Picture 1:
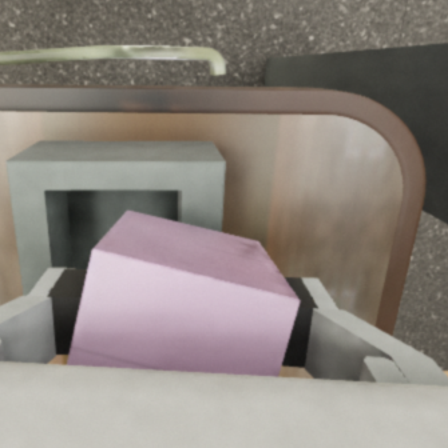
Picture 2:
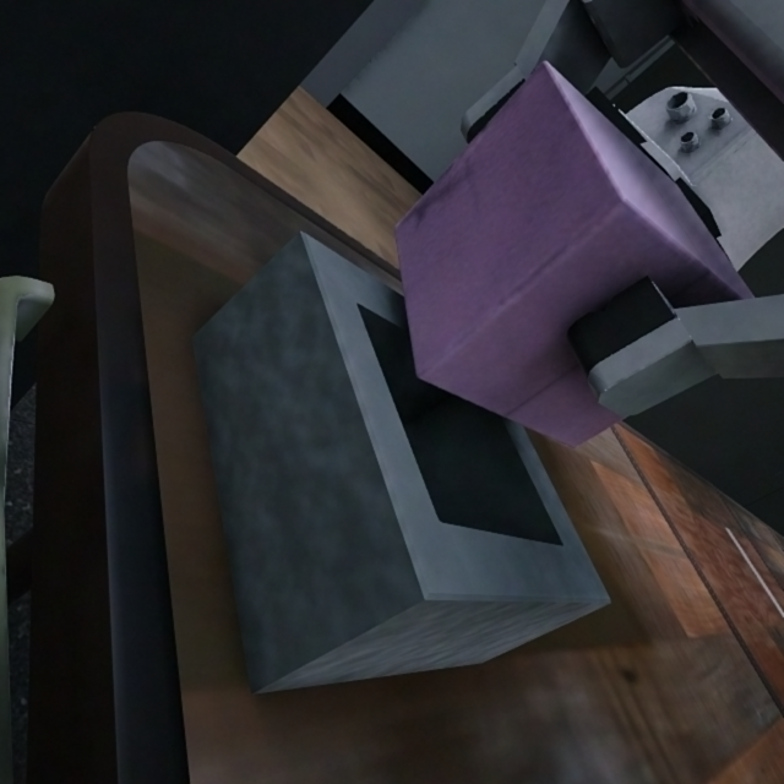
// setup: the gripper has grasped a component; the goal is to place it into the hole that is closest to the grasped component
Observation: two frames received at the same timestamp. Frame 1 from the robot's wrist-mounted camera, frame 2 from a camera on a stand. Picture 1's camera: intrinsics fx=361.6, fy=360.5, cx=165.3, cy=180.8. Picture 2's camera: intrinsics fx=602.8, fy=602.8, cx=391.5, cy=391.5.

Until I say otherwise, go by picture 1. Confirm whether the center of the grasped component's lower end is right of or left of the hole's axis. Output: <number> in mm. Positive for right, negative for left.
+24.4
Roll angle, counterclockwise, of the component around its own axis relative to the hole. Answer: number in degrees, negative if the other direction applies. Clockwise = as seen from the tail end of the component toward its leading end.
-13
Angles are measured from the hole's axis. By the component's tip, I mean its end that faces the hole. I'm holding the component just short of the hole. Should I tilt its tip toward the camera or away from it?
Toward the camera.
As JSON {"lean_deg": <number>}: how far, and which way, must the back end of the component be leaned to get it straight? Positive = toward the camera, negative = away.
{"lean_deg": -11}
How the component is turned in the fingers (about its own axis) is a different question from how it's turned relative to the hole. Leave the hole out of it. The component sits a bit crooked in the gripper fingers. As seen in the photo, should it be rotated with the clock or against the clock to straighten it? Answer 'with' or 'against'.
against
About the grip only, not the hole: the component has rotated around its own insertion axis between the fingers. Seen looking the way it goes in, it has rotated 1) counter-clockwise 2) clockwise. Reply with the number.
2
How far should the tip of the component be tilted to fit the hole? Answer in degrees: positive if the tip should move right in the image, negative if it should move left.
-5°
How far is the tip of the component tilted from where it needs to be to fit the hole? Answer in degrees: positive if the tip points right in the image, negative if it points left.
+5°
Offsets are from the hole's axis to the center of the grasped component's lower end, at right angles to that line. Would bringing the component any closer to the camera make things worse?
No
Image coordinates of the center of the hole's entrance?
[115, 251]
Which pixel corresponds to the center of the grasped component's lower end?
[177, 288]
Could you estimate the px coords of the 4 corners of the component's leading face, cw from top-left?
[127, 209], [259, 241], [225, 366], [98, 334]
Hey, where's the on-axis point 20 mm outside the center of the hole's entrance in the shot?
[108, 281]
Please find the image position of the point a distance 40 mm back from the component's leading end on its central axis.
[173, 350]
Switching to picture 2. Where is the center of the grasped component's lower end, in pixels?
[481, 337]
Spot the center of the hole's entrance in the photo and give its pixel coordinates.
[464, 429]
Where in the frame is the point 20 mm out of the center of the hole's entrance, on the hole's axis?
[541, 377]
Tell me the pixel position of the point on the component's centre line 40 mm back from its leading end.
[617, 221]
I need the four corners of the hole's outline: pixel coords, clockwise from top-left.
[355, 301], [479, 373], [564, 546], [439, 522]
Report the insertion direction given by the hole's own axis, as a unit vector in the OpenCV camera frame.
[-0.73, 0.55, 0.40]
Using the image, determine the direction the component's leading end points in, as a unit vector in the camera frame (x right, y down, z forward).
[-0.61, 0.54, 0.58]
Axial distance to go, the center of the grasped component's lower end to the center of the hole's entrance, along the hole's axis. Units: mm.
9.8 mm
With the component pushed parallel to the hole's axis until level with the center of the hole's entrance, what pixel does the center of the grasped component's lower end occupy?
[450, 360]
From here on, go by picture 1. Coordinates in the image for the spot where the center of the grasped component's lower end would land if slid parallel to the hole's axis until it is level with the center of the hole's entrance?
[176, 274]
